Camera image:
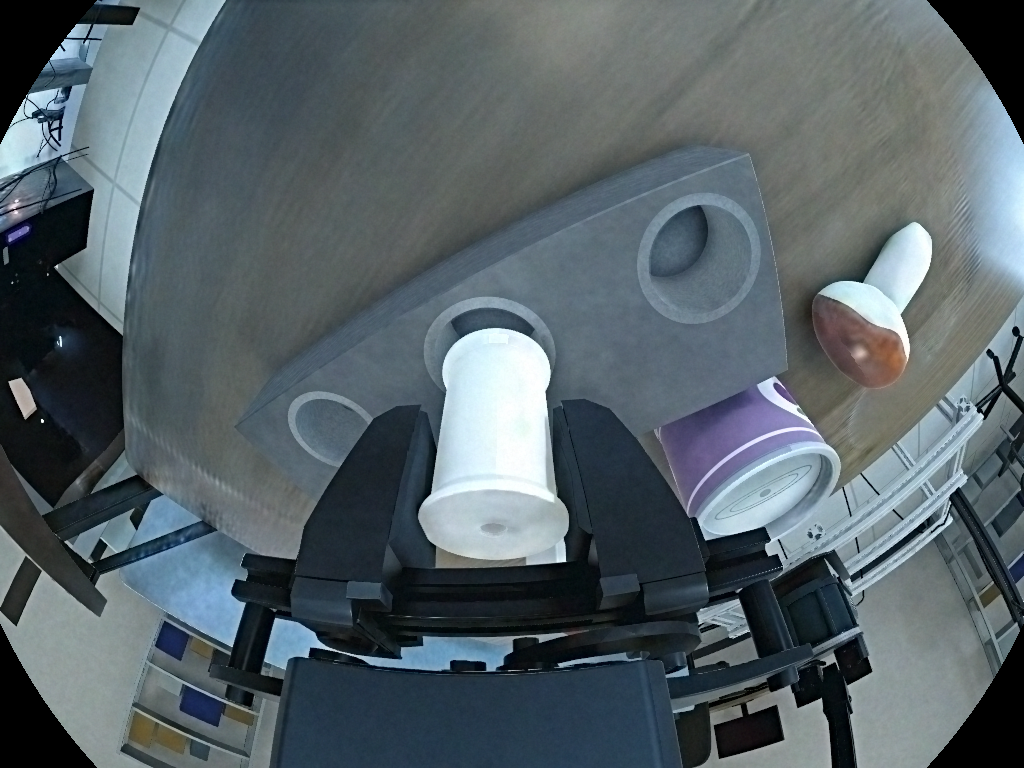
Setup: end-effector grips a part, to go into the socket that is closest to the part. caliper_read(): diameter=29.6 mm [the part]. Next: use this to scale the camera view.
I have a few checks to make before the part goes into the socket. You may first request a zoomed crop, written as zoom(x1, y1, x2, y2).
zoom(280, 320, 630, 670)
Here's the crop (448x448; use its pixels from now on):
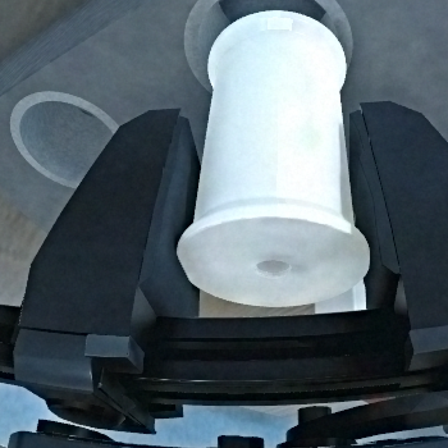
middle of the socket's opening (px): [267, 48]
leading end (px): [277, 67]
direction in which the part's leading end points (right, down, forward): [-0.02, -0.65, 0.76]
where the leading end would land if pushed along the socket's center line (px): [277, 60]
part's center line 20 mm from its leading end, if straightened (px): [272, 129]
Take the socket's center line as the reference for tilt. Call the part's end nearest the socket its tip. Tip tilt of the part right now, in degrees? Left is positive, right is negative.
+1.7°
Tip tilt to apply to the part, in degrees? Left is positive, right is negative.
-1.7°
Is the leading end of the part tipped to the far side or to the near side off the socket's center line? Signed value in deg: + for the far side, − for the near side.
-4.5
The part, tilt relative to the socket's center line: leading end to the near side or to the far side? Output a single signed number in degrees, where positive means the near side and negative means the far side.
4.5
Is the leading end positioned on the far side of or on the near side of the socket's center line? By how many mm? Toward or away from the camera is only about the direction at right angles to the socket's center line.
2.8 mm to the far side
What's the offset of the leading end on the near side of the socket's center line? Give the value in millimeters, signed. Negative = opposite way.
-2.8
